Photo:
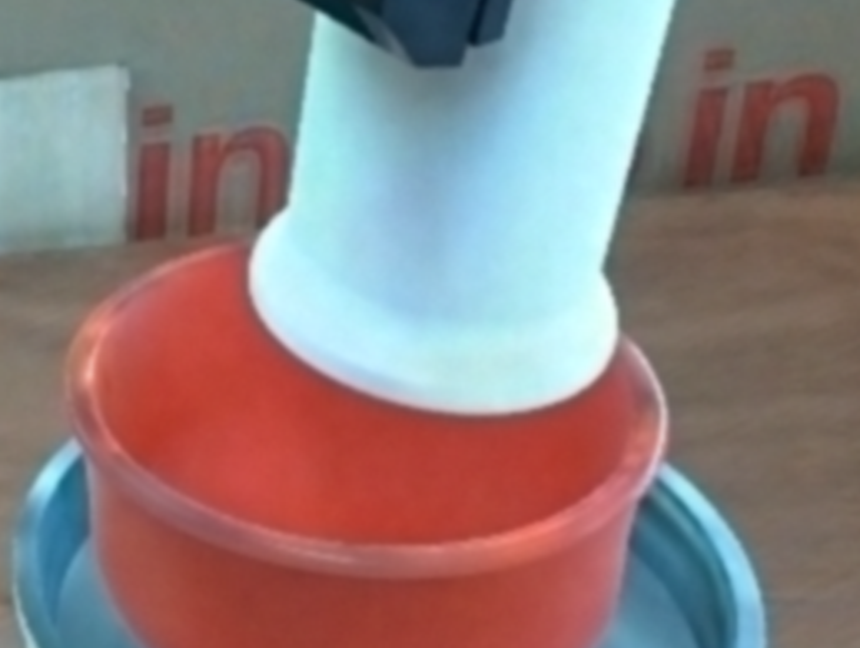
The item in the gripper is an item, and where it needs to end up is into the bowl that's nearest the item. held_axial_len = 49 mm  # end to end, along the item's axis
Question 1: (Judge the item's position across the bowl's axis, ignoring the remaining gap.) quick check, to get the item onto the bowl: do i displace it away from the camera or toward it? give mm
toward the camera, 6.8 mm
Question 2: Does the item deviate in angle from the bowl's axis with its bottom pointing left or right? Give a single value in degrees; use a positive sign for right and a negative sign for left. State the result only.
-6
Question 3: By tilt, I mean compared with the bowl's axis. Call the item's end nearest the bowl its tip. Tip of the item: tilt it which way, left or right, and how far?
6° to the right
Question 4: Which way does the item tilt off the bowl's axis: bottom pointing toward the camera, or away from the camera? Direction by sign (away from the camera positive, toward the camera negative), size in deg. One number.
4
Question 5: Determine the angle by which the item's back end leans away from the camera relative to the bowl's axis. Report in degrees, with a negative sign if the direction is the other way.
-4
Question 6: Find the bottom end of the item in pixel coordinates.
(427,301)
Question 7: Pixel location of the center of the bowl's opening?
(354,371)
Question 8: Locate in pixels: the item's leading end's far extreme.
(431,208)
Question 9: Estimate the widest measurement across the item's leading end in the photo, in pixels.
371 px
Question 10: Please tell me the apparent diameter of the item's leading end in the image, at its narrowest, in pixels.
200 px
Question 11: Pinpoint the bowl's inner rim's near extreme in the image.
(340,539)
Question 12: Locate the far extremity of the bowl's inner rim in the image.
(366,242)
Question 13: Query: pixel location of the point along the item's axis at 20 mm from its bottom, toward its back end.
(470,90)
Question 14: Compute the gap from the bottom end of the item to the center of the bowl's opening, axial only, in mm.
3.0 mm
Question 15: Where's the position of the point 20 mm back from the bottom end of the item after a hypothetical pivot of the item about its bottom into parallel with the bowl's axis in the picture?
(441,80)
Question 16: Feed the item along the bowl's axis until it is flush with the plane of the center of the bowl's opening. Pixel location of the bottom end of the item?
(425,332)
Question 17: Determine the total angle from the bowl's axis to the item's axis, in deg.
7°
